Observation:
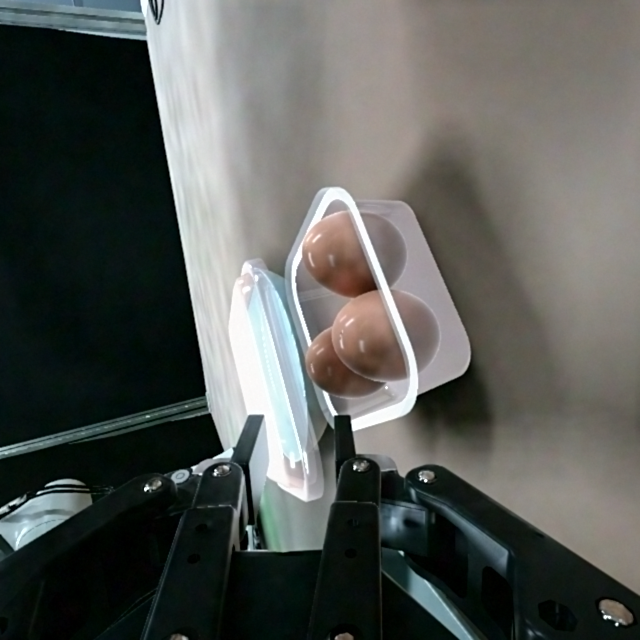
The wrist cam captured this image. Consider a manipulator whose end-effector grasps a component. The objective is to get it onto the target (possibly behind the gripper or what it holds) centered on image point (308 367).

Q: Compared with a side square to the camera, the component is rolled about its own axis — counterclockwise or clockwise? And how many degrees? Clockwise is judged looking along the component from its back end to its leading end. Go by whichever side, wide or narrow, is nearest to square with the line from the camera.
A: 7° counterclockwise
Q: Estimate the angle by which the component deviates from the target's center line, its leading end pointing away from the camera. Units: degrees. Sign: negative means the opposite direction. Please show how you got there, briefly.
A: If it were straight, the component would be seen about 76° from end-on
It's seen about 80° from end-on
Its back end leans 80 - 76 = 4° away from the camera, so its leading end points towards the camera
Final answer: -4
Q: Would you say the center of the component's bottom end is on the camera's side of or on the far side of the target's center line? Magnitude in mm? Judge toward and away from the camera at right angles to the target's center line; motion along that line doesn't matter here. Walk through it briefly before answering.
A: Leading end at x=275, y=382, target at x=308, y=367
Gap along the axis ≈ 17.7 mm
Pushed straight on, it lands at x=308, y=373
Its miss has a component of 1.8 px away from the camera
Scale that way ≈ 0.64 px/mm
Offset = 1.8 / 0.64 = 2.8 mm
Final answer: 2.8 mm to the far side
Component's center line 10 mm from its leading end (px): x=255, y=387
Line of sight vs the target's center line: 71°
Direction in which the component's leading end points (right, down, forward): [0.93, -0.20, 0.32]
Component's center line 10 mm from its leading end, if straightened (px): x=255, y=387
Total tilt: 4°
